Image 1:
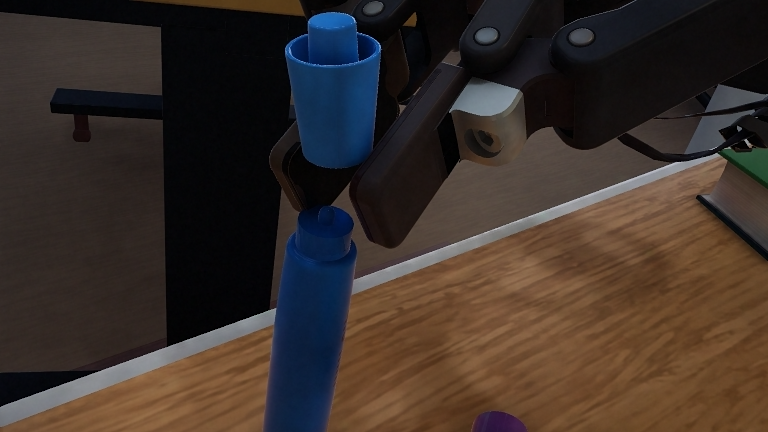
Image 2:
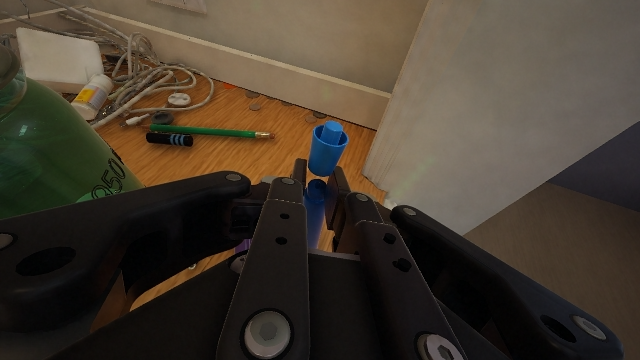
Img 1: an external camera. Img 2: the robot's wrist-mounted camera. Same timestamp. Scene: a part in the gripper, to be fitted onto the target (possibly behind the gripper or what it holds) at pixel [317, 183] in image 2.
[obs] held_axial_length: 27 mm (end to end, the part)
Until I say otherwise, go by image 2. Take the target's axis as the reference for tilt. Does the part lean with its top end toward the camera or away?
away
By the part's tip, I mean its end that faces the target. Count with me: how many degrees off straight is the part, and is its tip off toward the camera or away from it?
7 degrees, toward the camera.
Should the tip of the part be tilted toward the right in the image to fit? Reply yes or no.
yes
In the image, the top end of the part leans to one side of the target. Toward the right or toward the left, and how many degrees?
Toward the right, 7°
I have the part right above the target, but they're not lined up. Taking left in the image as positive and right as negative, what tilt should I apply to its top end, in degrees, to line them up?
7°
